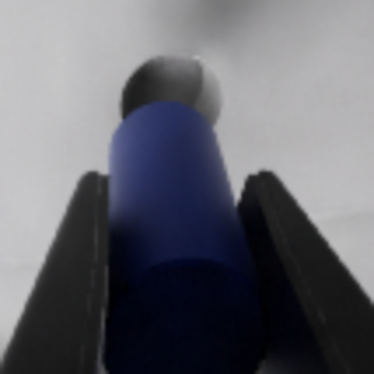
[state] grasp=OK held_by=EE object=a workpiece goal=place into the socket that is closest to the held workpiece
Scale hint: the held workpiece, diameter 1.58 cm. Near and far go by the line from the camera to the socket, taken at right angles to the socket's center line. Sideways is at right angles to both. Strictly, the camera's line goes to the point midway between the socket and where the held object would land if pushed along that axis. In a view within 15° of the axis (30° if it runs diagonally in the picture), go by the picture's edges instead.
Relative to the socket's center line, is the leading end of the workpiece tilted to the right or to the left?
Right
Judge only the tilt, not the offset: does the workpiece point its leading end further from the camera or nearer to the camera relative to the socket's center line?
Further
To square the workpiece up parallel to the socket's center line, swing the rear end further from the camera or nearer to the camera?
Further
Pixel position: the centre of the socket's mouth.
(172, 103)
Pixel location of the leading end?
(164, 152)
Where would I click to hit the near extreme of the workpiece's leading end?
(137, 107)
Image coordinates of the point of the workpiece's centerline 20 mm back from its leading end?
(171, 209)
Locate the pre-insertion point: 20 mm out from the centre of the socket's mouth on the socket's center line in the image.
(201, 146)
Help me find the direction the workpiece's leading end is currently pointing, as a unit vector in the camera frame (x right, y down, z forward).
[-0.15, -0.19, 0.97]
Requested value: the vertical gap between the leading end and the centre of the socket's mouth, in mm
19.7 mm
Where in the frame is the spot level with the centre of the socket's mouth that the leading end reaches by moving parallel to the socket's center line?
(140, 109)
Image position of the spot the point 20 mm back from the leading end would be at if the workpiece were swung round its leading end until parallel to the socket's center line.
(197, 211)
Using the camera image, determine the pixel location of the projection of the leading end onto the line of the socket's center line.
(201, 145)
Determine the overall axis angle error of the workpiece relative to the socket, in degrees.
9.4 degrees
